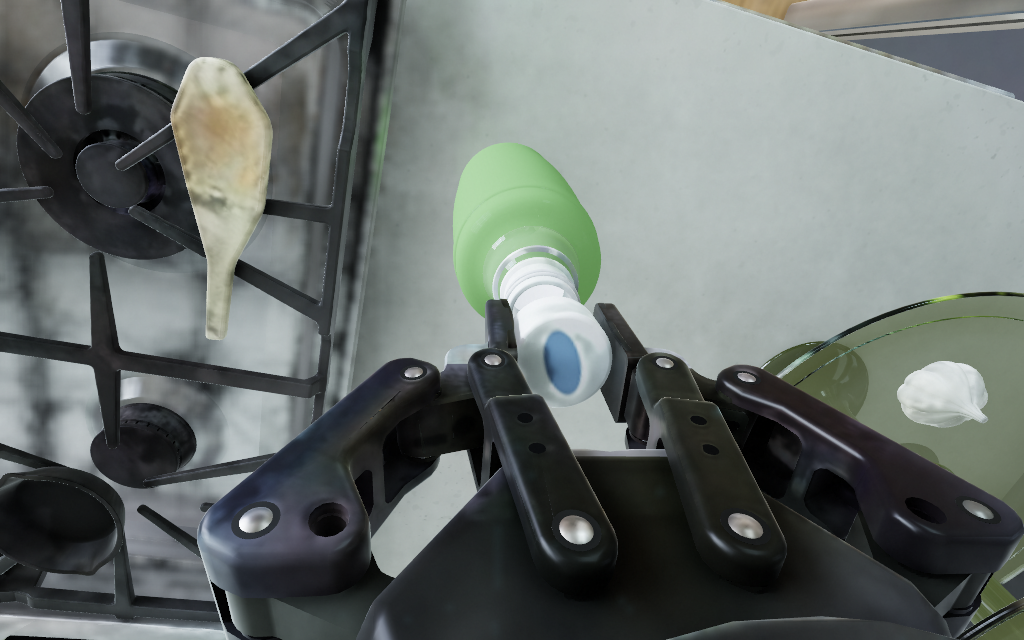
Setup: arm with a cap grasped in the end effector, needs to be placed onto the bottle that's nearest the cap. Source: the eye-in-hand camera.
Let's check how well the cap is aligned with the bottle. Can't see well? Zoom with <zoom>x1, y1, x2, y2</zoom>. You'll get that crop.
<zoom>460, 230, 620, 390</zoom>
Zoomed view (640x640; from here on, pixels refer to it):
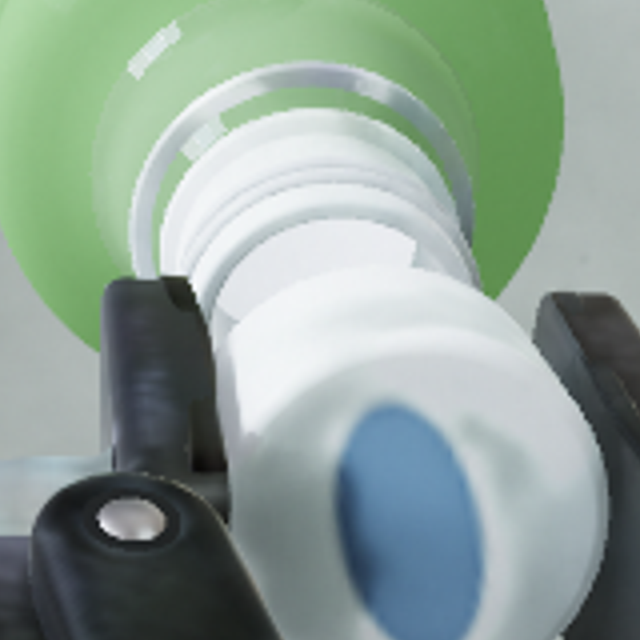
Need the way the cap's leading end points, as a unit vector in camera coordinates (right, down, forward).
[-0.10, -0.32, 0.94]
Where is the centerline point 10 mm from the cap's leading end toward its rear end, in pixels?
(393, 495)
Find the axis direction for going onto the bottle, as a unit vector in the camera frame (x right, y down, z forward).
[-0.08, -0.43, 0.90]
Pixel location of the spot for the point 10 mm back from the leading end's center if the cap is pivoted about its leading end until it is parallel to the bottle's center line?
(390, 511)
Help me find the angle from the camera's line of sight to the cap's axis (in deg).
23
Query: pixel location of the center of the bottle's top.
(335, 337)
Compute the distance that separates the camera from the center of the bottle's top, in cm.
18.5 cm
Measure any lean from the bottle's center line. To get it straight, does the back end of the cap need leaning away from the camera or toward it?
Away from the camera
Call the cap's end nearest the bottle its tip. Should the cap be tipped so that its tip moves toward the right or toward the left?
Its tip should move toward the right.
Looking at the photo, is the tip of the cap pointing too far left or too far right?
It's pointing too far left.
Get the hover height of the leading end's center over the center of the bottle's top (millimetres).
20.9
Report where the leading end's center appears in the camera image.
(370, 447)
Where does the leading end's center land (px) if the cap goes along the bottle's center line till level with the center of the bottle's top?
(334, 335)
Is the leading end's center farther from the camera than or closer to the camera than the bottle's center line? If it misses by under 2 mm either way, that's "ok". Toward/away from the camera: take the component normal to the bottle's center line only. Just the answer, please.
ok
